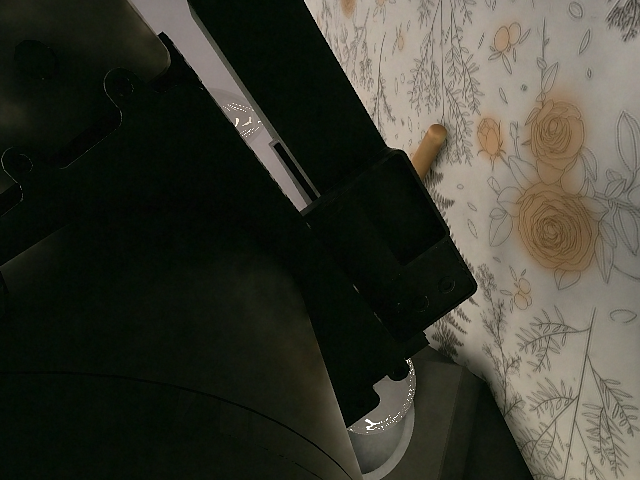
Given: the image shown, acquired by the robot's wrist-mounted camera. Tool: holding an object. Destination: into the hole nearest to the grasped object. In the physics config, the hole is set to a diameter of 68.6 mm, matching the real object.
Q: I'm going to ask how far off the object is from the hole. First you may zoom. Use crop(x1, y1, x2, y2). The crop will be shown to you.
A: crop(190, 180, 490, 480)
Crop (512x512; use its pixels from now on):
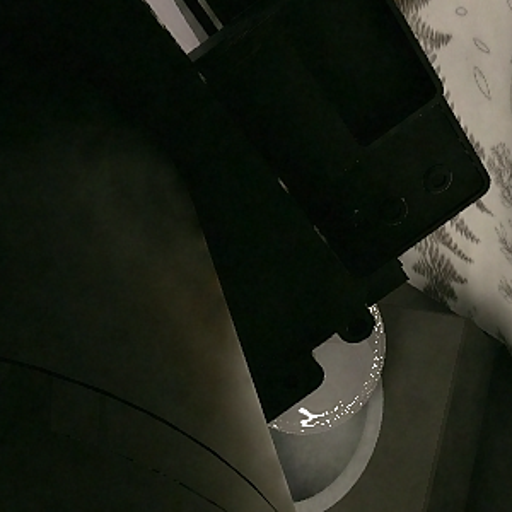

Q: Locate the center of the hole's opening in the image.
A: (290, 405)

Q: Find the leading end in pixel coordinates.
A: (302, 342)

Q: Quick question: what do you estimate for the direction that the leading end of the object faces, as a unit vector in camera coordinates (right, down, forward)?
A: [0.43, 0.53, 0.73]

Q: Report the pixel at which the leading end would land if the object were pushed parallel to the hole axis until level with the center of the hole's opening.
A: (316, 352)

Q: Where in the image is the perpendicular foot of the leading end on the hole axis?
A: (276, 396)

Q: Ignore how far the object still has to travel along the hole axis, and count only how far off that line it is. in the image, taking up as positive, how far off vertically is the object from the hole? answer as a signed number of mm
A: +22.7 mm

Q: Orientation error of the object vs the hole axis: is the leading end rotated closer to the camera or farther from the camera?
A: farther

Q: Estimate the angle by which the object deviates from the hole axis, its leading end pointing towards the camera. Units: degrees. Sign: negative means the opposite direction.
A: -17
